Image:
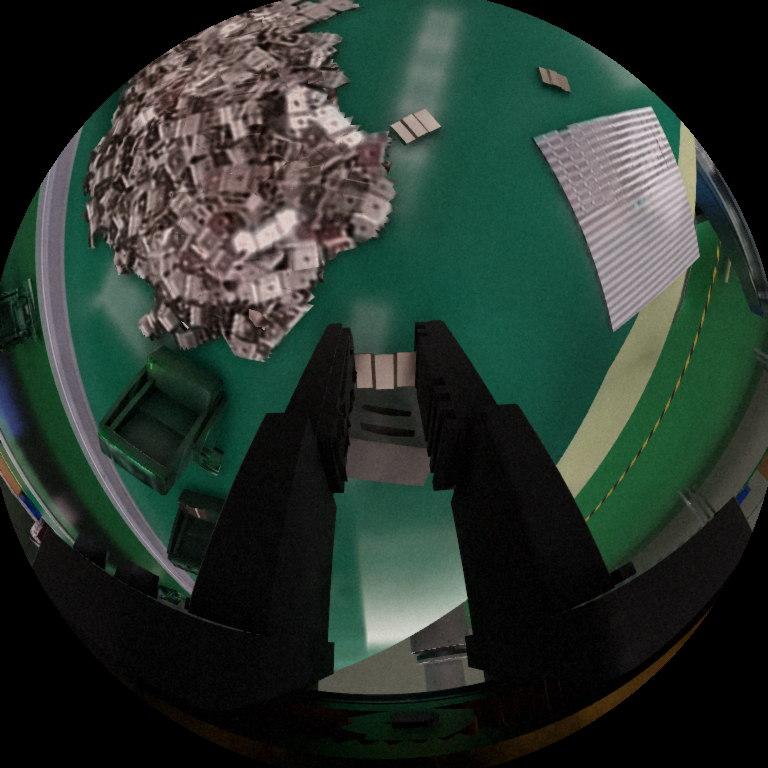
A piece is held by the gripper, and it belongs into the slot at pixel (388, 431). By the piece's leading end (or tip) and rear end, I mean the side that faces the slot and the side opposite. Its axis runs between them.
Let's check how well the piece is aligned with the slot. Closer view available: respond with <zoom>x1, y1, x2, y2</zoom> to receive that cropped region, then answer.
<zoom>270, 330, 450, 510</zoom>
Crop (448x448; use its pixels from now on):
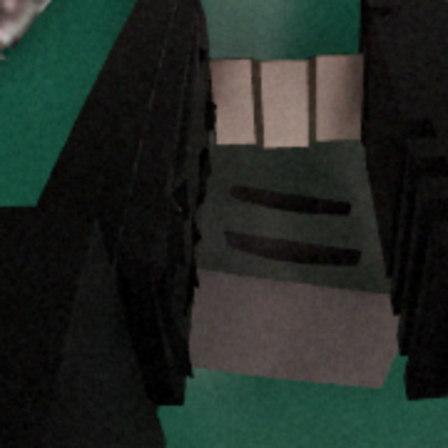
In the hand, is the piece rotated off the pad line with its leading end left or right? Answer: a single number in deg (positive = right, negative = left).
0
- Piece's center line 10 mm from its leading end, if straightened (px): (313, 53)
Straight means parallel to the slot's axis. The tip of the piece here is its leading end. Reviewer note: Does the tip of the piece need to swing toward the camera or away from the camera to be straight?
The tip needs to swing 8° toward the camera.
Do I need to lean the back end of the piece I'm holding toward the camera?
No.
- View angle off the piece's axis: 56 degrees
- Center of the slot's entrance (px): (294, 251)
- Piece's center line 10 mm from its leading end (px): (290, 56)
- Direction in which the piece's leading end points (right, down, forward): [0.03, 0.83, 0.55]
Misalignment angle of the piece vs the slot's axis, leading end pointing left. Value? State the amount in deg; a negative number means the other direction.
-12
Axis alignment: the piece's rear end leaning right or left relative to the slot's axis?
Left
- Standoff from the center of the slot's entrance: 19 mm
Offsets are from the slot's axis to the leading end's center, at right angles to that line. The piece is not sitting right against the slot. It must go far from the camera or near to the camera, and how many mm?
Far from the camera, by 7 mm.
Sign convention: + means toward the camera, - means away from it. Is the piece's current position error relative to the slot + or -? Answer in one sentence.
The error is +.
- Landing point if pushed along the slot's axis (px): (259, 277)
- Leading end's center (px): (292, 139)
